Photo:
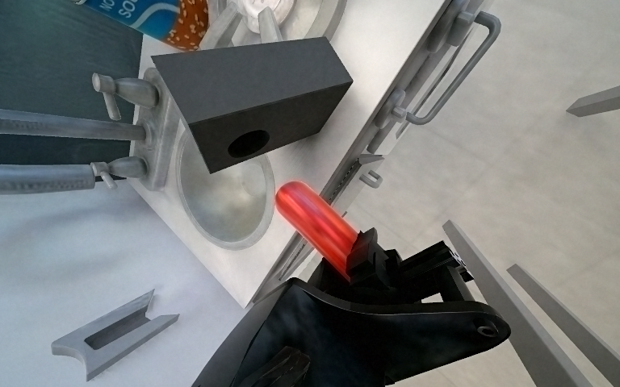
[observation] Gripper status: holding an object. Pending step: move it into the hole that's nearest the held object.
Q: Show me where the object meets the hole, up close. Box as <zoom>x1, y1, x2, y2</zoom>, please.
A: <zoom>170, 80, 400, 310</zoom>
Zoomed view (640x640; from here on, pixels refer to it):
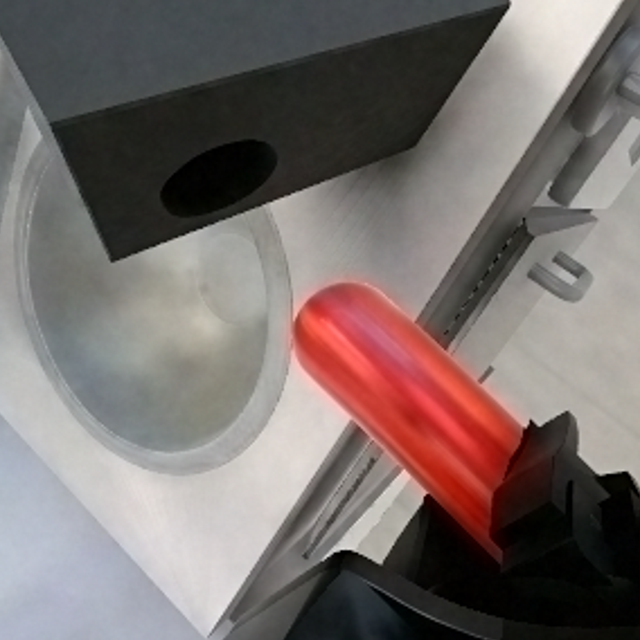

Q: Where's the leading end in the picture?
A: (309, 299)

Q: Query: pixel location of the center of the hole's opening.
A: (221, 181)

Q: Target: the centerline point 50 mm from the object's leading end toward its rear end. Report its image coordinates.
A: (462, 450)

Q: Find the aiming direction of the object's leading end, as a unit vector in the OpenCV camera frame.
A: [-0.71, -0.70, 0.03]

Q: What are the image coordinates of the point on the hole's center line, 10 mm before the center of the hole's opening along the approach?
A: (243, 220)

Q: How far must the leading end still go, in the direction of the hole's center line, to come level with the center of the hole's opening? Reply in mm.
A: 29.3 mm

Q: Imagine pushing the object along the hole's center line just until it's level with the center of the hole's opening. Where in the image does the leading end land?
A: (248, 193)

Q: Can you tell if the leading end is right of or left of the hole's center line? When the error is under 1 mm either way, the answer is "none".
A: Right

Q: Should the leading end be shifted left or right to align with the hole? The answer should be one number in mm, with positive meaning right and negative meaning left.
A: -4.0

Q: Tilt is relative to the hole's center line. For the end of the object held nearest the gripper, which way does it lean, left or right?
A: right

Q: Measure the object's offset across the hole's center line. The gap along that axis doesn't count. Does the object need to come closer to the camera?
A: Yes.

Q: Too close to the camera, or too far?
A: Too far.

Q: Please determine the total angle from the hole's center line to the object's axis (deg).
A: 15°
